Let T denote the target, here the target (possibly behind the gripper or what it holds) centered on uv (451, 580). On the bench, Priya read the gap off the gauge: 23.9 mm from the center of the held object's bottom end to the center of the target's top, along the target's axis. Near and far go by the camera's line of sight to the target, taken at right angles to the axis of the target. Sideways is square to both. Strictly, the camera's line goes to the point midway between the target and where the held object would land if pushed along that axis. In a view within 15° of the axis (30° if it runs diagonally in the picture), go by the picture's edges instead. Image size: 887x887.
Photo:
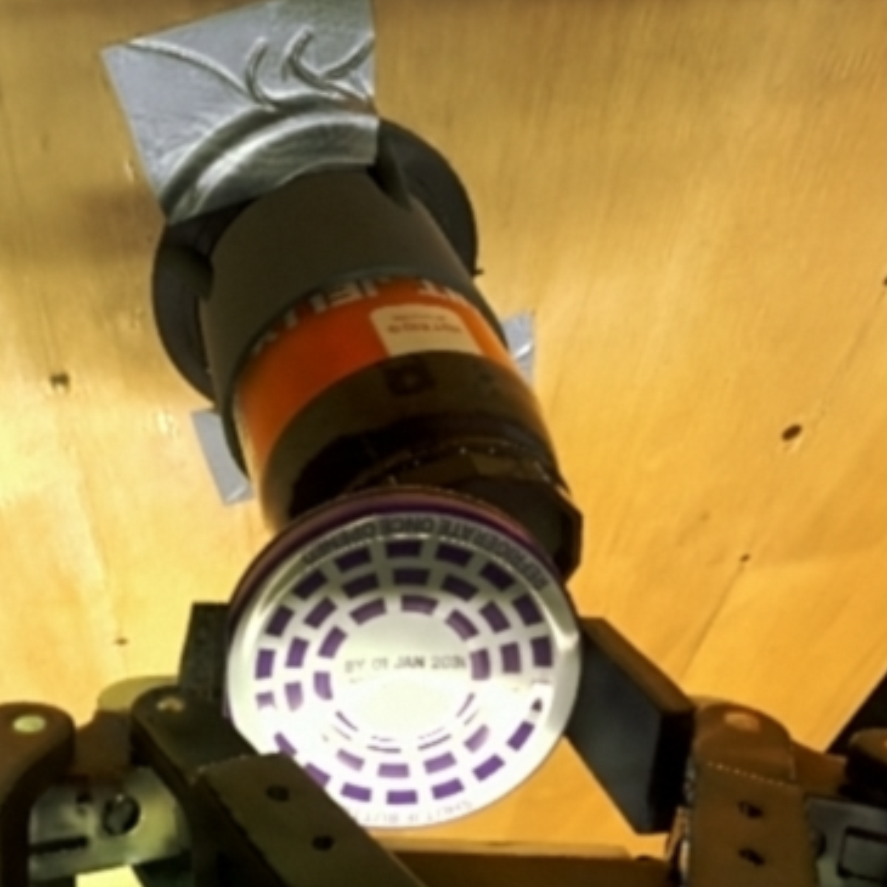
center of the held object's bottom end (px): [394, 656]
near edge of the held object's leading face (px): [324, 502]
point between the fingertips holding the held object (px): [387, 639]
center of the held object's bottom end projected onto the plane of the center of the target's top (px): [360, 566]
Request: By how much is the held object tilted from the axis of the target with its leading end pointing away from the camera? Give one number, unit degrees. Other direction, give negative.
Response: 27
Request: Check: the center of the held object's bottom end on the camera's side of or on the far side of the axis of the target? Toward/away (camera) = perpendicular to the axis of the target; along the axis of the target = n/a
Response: camera's side
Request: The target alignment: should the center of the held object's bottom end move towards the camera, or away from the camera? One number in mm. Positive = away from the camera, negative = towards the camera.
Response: 15.5
